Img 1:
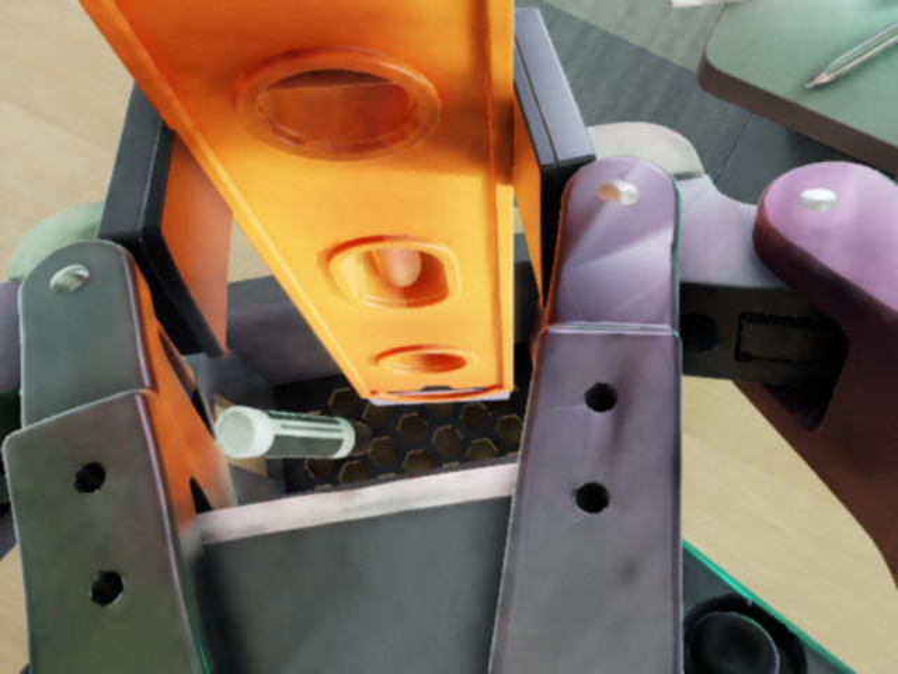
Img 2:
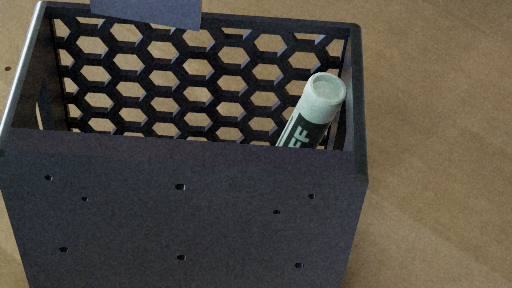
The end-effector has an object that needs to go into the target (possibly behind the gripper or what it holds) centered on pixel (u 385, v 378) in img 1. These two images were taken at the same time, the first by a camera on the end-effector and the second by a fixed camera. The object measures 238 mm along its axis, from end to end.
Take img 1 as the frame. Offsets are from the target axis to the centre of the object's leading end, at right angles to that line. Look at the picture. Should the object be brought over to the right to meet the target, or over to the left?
left

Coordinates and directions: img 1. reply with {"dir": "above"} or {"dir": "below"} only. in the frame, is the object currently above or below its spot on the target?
{"dir": "below"}

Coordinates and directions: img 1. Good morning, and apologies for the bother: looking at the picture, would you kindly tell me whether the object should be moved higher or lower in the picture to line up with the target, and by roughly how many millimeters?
Higher, by 7.3 mm

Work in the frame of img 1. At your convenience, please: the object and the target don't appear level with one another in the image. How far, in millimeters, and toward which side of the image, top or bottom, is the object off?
Toward the bottom, 7.3 mm
